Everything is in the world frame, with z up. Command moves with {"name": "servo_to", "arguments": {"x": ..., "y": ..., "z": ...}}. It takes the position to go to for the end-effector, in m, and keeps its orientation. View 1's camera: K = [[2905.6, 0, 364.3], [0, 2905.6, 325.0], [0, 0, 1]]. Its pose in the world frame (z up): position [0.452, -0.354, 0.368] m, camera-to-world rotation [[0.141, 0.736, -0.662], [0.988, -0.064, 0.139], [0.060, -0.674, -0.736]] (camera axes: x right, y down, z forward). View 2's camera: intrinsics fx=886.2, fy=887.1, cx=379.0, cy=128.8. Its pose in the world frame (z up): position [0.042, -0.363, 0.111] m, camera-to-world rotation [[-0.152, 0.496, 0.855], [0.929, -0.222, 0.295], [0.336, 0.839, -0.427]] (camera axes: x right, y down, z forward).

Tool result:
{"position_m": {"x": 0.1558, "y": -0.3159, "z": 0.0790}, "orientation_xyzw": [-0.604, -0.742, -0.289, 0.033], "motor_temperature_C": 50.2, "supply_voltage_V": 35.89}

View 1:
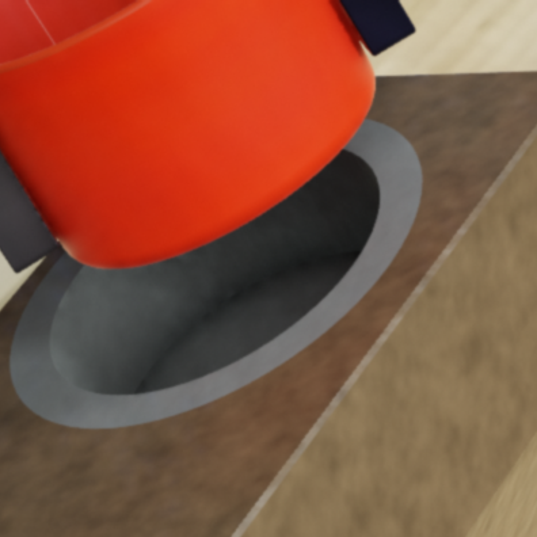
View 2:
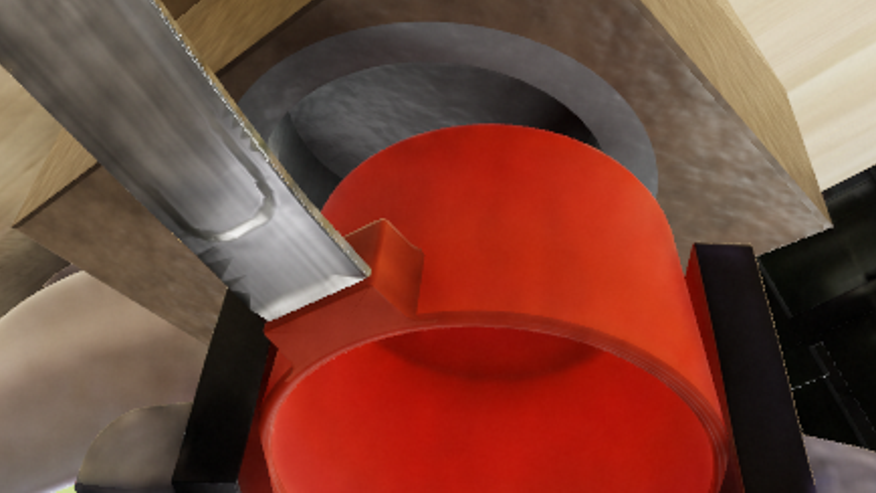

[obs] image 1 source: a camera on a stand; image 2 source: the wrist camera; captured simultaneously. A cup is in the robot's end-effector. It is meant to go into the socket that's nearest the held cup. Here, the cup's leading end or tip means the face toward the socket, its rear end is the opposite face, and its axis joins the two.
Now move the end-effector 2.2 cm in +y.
{"name": "servo_to", "arguments": {"x": 0.1558, "y": -0.2939, "z": 0.0790}}
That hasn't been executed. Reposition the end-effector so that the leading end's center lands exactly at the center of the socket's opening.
{"name": "servo_to", "arguments": {"x": 0.1613, "y": -0.3183, "z": 0.0655}}
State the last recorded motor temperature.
50.2 C
